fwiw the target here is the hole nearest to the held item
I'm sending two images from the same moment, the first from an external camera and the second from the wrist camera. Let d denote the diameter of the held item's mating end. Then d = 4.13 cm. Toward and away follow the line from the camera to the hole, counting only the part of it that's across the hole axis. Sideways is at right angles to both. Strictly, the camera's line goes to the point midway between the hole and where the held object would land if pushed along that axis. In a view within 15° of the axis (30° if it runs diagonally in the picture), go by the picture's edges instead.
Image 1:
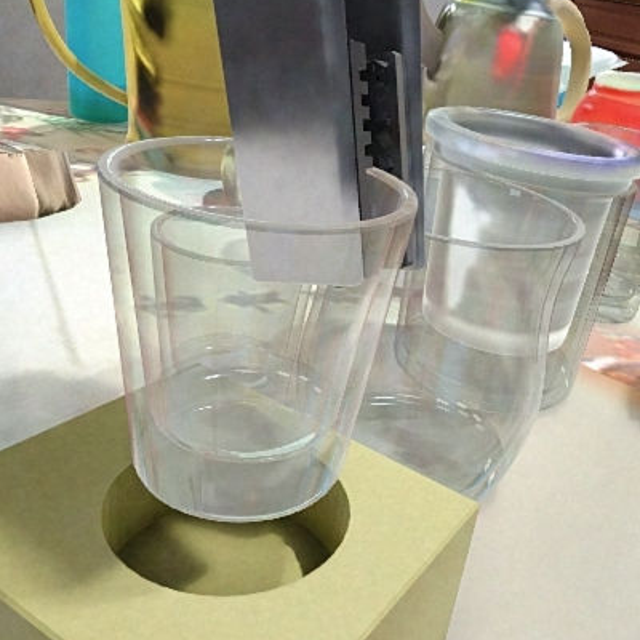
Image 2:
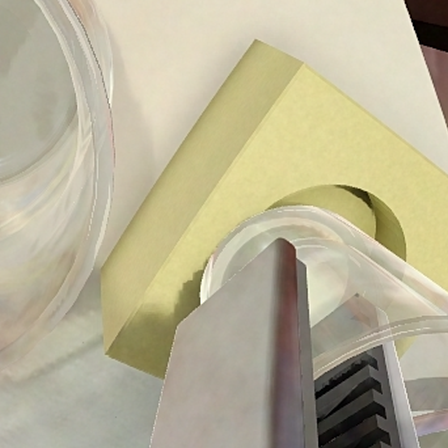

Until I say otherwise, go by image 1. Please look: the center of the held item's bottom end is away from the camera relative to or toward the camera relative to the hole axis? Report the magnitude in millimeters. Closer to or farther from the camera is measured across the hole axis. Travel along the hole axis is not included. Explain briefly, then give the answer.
Image 1: leading end at (241, 457), hole at (231, 503)
Image 2: leading end at (286, 284), hole at (321, 274)
Let g be the gap along the axis, d the offset away from image 1's camera, and s the offset to the right in image 1
s ≈ 1.1 mm
In image 1 it looks 8.5 mm out along the axis: 0.77 g + 0.64 d = 8.5
In image 2 it looks -2.5 mm out along the axis: 0.57 g - 0.4 d - 0.72 s = -2.5
Solving: g = 3.4 mm, d = 9.2 mm
Final answer: Away, 9.2 mm
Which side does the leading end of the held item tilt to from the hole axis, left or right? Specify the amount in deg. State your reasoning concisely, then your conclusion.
Leading end at (241, 457)
50 mm back along its center line: (264, 200)
If it were straight, that would be at (264, 200)
The difference has a component of 0.9 px left
At about 6.42 px/mm, that's 0.9 / 6.42 = 0.1 mm
Its rear end leans asin(0.1 / 50) = 0° that way
Final answer: 0°
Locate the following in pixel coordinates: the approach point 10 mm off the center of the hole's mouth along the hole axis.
(235, 457)
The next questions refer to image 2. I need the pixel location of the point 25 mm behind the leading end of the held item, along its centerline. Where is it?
(325, 350)
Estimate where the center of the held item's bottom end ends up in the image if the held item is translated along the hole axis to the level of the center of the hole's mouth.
(282, 277)
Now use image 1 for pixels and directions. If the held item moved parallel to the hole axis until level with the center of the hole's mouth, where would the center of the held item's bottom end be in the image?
(240, 472)
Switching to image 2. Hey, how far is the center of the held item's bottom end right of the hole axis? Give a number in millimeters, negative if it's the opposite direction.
-7.6
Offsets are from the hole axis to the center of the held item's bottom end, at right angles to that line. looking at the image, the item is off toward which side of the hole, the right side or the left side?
the left side
